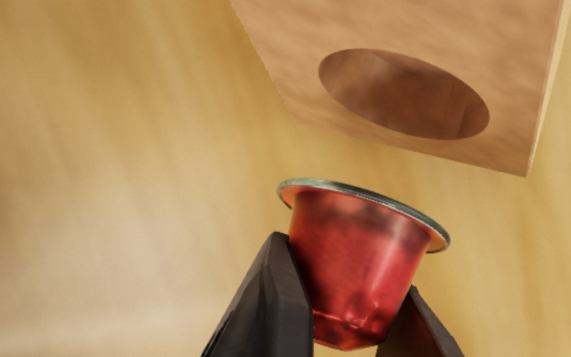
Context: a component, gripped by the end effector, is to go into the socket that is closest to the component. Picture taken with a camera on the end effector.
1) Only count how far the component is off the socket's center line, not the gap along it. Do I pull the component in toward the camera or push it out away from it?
Push it out away from the camera, 4.1 mm.
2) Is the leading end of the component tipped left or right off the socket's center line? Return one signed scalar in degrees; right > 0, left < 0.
0
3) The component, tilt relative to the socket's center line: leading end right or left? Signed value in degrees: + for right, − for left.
0
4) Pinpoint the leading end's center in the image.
(364, 214)
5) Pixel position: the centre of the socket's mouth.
(403, 98)
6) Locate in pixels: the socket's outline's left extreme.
(318, 70)
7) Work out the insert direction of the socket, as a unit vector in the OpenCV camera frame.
[0.28, -0.93, 0.23]
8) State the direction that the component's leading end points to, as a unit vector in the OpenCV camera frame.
[0.29, -0.93, 0.22]
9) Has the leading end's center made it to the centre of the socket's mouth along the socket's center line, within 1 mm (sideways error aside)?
No
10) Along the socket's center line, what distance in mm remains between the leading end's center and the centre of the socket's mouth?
28.7 mm
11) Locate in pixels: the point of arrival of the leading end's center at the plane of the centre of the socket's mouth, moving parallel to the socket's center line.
(403, 90)
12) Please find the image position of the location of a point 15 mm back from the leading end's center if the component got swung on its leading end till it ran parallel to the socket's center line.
(342, 283)
